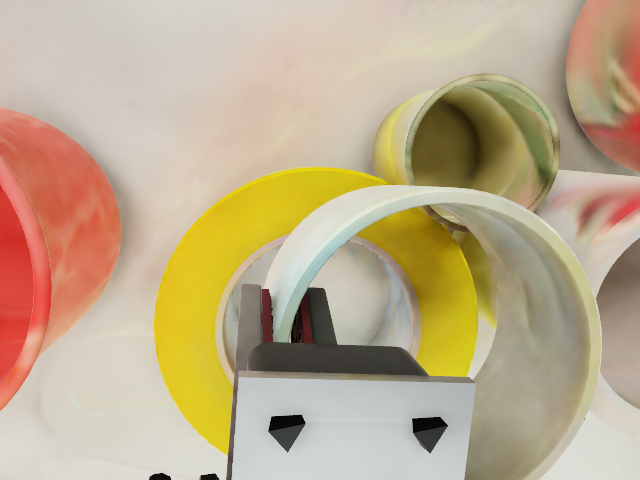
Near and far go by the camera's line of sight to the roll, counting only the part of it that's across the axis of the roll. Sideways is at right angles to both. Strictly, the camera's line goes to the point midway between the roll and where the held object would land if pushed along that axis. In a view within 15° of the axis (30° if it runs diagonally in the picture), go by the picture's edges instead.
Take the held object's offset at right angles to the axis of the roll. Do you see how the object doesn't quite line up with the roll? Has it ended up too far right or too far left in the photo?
It's ended up too far right.
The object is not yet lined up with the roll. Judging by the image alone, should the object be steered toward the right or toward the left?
Toward the left
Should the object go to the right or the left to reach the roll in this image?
The left
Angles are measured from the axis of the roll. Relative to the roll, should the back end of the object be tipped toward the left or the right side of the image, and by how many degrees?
Toward the left side, 5 degrees
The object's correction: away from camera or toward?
Away from the camera.
